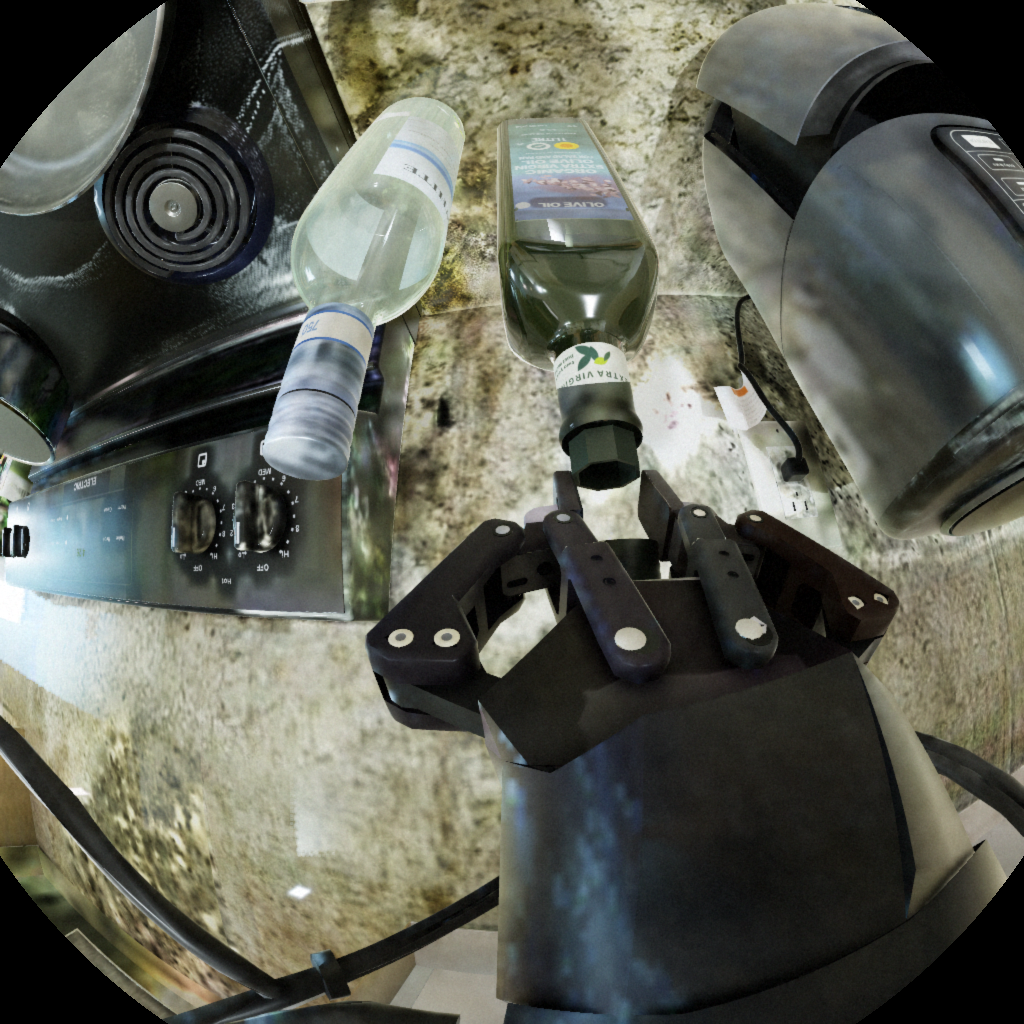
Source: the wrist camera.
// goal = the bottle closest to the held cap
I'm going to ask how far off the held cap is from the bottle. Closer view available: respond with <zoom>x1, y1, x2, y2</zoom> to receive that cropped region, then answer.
<zoom>540, 440, 700, 600</zoom>
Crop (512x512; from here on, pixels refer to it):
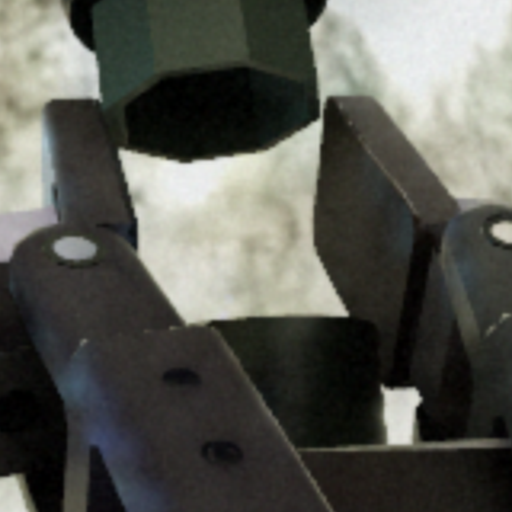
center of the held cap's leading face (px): (243, 339)
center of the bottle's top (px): (214, 115)
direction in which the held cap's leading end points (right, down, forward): [-0.03, -0.97, 0.24]
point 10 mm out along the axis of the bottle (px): (224, 197)
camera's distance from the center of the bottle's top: 15.3 cm
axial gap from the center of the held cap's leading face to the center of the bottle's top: 22.8 mm
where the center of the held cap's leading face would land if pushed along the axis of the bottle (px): (222, 158)
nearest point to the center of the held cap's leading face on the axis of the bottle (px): (237, 308)

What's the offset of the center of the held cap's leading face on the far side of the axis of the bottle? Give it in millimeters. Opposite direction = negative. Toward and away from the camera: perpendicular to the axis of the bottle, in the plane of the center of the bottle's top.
11.9

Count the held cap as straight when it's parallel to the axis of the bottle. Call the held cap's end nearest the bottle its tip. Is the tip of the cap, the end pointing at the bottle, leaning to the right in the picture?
Yes

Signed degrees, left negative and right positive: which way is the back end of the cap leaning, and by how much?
-2°

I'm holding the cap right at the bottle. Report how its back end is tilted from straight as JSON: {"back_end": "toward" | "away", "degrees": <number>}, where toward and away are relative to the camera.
{"back_end": "away", "degrees": 8}

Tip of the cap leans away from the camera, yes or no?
No
